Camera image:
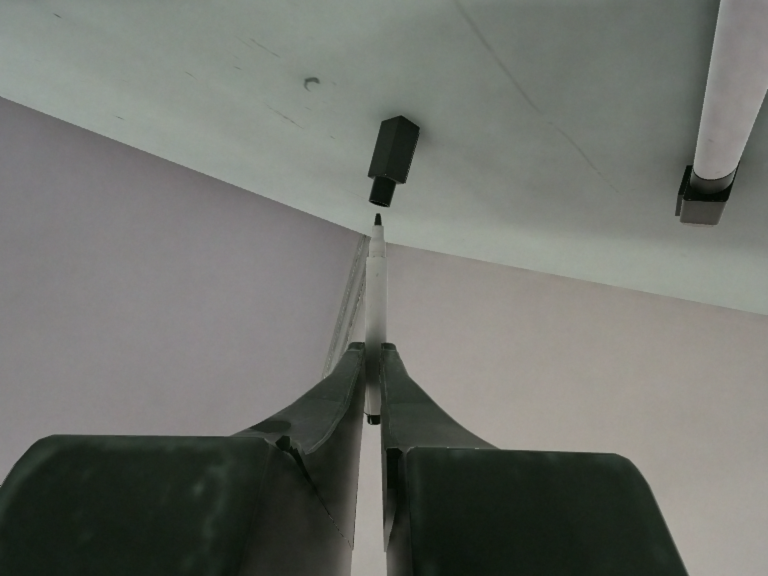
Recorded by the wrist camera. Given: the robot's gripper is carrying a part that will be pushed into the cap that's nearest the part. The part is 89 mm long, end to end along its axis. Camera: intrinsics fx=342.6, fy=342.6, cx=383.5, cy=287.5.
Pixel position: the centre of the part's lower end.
[378, 213]
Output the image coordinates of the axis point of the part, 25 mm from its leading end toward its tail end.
[377, 273]
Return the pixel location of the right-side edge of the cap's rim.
[387, 206]
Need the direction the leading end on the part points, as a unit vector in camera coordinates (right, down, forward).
[0.02, -1.00, -0.06]
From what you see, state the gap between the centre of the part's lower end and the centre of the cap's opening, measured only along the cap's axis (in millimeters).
3.4
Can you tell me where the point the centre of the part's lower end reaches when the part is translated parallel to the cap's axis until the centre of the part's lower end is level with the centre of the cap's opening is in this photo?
[380, 205]
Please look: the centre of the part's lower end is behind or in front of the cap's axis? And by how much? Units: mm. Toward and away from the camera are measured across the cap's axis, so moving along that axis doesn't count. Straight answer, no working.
2.3 mm behind
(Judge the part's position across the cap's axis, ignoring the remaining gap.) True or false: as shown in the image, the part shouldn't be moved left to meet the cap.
False
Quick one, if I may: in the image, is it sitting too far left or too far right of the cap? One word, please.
right
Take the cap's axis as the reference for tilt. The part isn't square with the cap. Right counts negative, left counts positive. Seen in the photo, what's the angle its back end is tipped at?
-14°
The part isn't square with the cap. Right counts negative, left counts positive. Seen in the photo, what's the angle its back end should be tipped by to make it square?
14°
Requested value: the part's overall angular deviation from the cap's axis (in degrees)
14
